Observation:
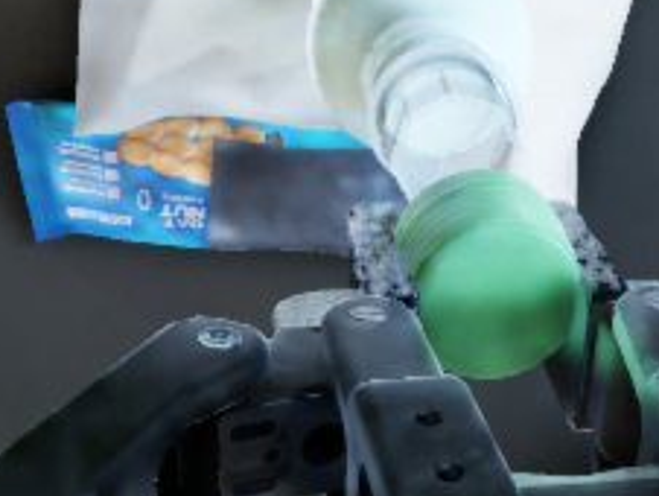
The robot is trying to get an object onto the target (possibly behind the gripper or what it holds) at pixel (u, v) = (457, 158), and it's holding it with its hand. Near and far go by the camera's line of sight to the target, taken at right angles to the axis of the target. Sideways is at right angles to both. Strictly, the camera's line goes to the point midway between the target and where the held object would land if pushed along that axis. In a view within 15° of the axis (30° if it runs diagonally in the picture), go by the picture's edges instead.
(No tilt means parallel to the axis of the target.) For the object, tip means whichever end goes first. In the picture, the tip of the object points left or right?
left
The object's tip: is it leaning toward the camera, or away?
toward
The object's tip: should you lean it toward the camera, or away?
away
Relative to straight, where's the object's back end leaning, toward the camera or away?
It's leaning away from the camera.
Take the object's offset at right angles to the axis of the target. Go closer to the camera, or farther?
Closer.
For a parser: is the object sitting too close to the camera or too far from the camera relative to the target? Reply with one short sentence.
It is too far from the camera.
